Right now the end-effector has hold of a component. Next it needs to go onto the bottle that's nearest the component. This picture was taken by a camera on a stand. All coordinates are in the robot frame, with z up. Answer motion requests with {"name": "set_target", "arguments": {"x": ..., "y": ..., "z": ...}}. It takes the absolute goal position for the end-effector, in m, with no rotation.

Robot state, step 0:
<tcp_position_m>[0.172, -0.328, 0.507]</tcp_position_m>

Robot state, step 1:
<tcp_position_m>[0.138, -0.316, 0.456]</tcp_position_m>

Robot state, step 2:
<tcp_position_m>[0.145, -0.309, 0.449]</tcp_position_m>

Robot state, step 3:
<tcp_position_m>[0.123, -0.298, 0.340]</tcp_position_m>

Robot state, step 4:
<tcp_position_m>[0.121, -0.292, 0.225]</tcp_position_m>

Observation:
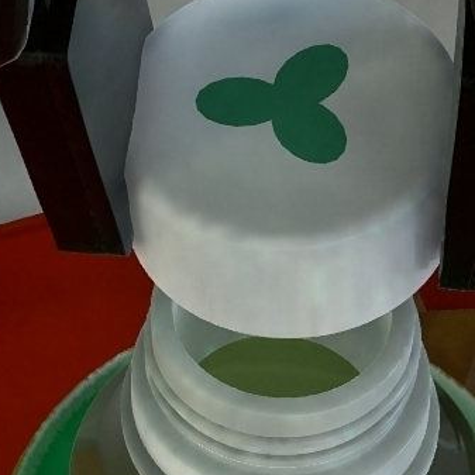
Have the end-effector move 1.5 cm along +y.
{"name": "set_target", "arguments": {"x": 0.121, "y": -0.277, "z": 0.225}}
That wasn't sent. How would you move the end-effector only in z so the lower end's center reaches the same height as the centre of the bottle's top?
{"name": "set_target", "arguments": {"x": 0.121, "y": -0.292, "z": 0.213}}
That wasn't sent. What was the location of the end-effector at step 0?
[0.172, -0.328, 0.507]
